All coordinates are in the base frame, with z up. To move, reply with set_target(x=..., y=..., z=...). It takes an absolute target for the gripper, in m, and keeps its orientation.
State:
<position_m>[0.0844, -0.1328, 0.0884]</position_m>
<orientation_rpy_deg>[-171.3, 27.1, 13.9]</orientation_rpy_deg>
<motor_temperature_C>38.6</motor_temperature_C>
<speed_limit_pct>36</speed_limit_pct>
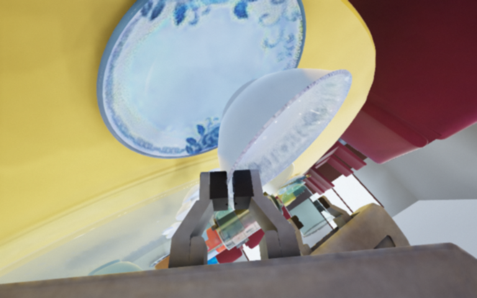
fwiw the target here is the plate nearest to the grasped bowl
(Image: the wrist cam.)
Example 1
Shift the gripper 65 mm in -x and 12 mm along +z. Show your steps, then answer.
Now at [0.0844, -0.1328, 0.0884]
Move by [-0.0650, 0.0000, 0.0120]
x: 0.0844 - 0.0650 = 0.0194
y: -0.1328 + 0.0000 = -0.1328
z: 0.0884 + 0.0120 = 0.1004
Answer: set_target(x=0.0194, y=-0.1328, z=0.1004)
